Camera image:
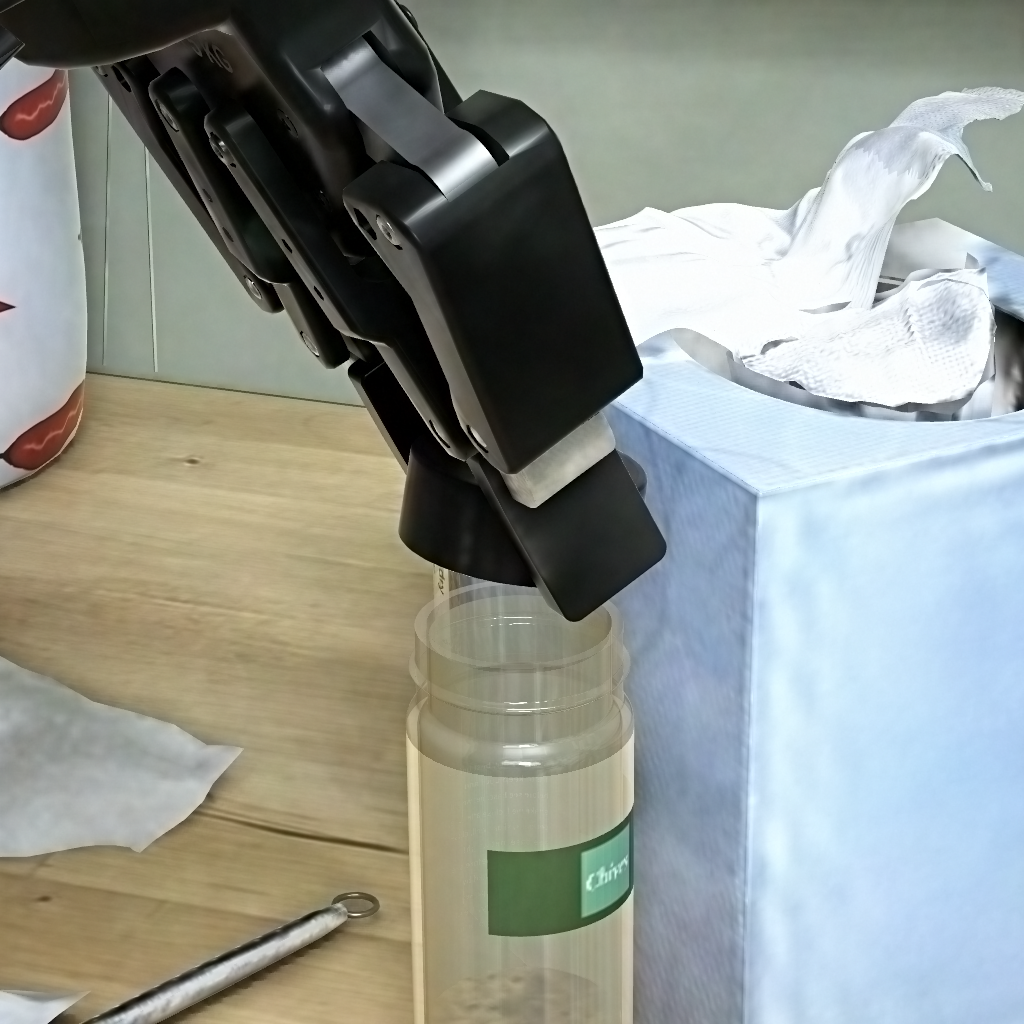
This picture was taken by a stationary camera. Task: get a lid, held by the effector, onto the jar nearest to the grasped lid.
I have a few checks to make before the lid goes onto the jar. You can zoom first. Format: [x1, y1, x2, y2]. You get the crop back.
[310, 400, 680, 770]
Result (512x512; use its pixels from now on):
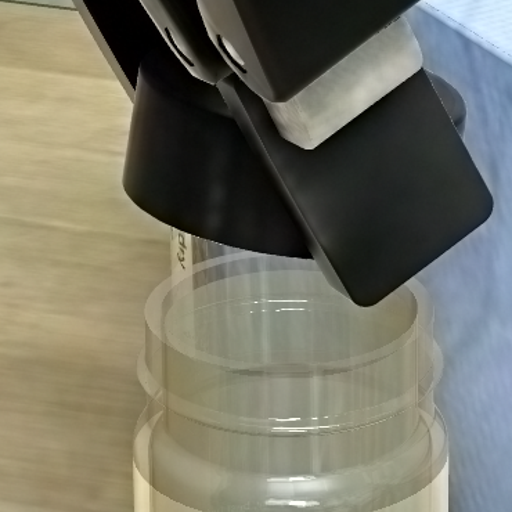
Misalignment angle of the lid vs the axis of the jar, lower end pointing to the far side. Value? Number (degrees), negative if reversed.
-5.0
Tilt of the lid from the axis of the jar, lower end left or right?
Left
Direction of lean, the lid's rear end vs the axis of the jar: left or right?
Right
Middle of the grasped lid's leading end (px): [287, 202]
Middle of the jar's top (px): [289, 308]
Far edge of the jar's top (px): [288, 247]
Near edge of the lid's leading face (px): [290, 258]
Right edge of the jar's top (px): [434, 306]
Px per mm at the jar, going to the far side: 3.4
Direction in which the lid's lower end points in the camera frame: [-0.13, 0.94, 0.31]
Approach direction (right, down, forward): [0.01, 0.92, 0.40]
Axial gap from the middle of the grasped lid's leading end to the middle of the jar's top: 14.5 mm
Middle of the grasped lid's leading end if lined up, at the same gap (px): [287, 202]
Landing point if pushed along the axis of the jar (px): [288, 308]
